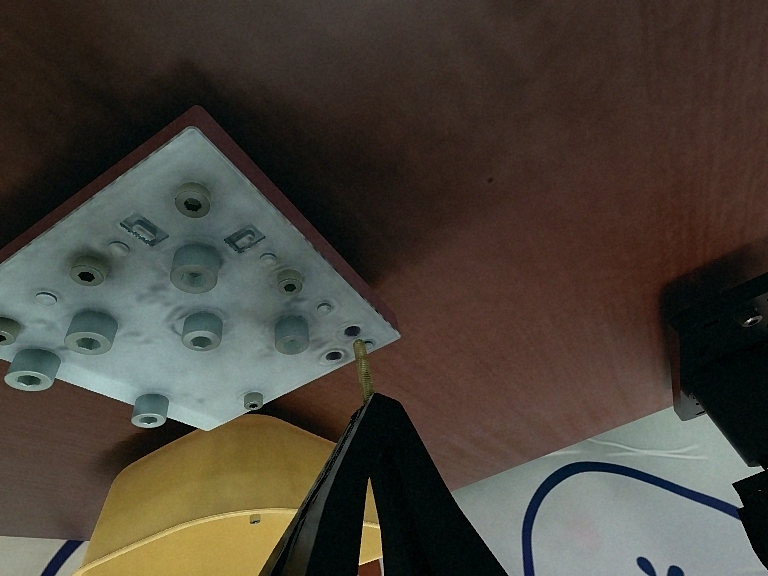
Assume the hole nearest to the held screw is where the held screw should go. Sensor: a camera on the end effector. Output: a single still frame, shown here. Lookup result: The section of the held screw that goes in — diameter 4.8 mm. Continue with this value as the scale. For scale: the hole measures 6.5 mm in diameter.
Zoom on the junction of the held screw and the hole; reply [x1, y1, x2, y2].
[270, 280, 390, 400]
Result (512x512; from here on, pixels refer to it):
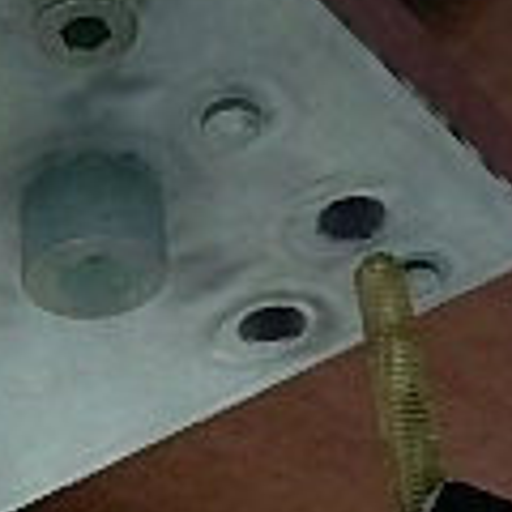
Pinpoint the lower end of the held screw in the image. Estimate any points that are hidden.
[377, 263]
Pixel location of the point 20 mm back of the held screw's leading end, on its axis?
[413, 450]
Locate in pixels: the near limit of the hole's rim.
[347, 199]
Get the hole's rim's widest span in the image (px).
69 px
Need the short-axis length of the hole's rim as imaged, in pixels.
41 px
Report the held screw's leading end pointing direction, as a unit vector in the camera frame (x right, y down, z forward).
[-0.20, -0.72, 0.67]
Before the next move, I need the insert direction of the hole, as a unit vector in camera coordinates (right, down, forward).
[-0.20, -0.72, 0.66]
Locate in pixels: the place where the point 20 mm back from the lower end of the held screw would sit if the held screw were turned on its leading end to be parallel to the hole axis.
[412, 450]
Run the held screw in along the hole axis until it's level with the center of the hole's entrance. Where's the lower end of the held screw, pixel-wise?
[371, 231]
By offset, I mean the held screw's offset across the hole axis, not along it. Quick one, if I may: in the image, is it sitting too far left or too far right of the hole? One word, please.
right
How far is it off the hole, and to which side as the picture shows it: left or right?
1.6 mm to the right
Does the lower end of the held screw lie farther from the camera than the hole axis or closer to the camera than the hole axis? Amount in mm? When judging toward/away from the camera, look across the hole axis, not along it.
Farther, 2.4 mm
